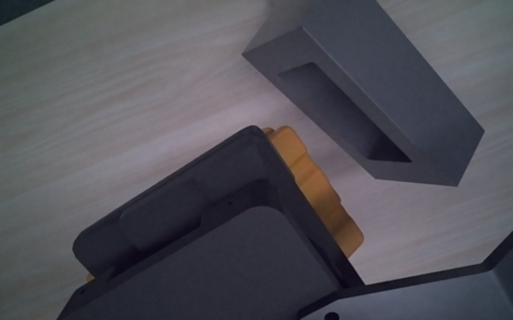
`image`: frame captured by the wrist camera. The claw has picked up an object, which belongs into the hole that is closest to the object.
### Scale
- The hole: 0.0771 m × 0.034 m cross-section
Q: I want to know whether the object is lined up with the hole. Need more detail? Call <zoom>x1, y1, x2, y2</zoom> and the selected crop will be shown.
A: <zoom>253, 20, 513, 280</zoom>
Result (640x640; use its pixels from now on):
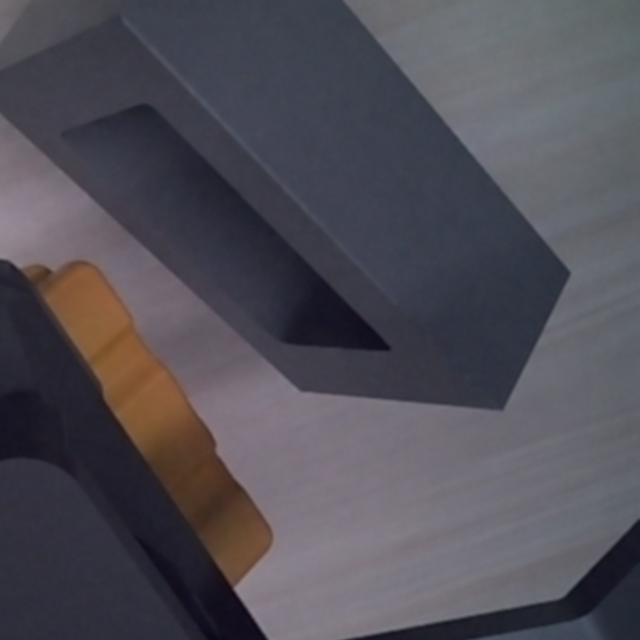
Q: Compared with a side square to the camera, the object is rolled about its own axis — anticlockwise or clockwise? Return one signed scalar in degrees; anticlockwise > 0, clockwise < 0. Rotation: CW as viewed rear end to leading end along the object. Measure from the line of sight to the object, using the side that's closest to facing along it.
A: -25
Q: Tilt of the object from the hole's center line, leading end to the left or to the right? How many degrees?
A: 15 degrees right
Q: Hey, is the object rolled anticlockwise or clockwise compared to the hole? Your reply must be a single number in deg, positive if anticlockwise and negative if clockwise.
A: 1
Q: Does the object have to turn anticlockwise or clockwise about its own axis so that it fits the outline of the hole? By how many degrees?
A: 1 degree clockwise
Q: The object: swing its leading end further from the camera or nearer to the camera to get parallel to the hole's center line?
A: Nearer
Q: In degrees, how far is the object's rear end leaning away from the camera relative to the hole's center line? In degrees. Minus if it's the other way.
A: -5
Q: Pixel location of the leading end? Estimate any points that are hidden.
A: [155, 396]
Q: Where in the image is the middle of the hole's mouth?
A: [224, 241]
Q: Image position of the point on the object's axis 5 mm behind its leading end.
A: [137, 412]
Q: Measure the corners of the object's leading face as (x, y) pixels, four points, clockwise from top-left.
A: [30, 259], [97, 255], [283, 537], [201, 509]
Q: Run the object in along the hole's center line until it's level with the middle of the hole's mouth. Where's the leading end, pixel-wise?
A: [242, 252]
